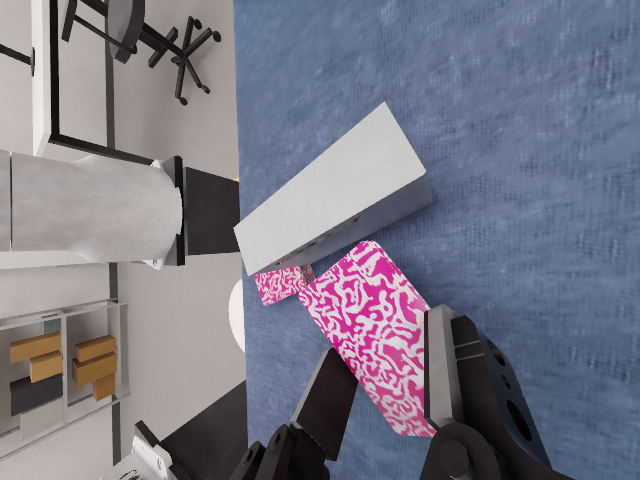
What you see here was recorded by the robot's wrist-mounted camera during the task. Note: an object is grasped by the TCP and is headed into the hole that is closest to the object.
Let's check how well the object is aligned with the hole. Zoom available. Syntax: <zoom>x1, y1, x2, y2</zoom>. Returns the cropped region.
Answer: <zoom>160, 130, 510, 480</zoom>
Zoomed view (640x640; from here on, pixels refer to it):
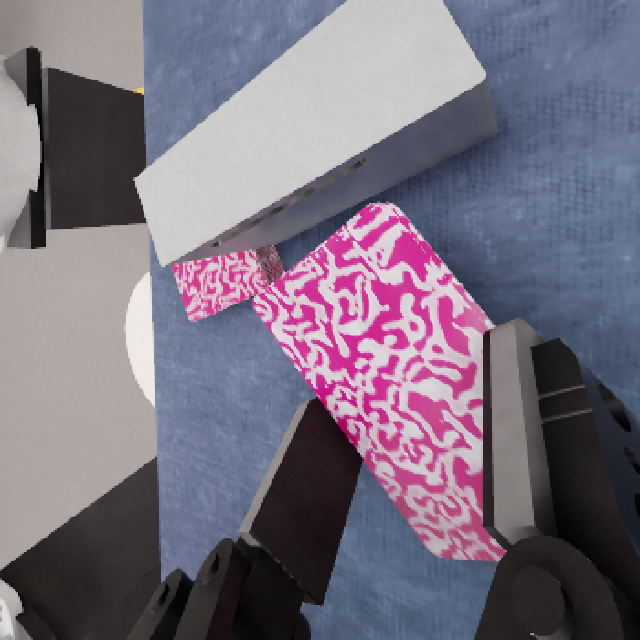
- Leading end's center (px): (304, 255)
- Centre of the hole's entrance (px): (279, 209)
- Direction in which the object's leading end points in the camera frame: [-0.62, -0.77, 0.14]
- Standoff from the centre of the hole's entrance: 16 mm
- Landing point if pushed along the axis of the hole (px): (283, 201)
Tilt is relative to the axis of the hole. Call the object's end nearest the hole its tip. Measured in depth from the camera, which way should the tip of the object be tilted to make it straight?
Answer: Away from the camera
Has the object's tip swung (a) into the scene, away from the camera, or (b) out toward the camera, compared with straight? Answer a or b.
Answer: b
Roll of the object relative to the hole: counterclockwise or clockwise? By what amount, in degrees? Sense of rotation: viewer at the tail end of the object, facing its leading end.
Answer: Counterclockwise, 11°
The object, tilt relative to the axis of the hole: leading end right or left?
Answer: Left
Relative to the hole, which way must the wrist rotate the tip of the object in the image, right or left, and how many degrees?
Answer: Right, 17 degrees
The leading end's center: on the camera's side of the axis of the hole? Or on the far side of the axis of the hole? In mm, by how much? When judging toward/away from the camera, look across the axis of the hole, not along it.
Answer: Unclear from this view: probably between 12 mm to the camera's side and 1 mm to the camera's side. I'd look again from closer, or from another side.
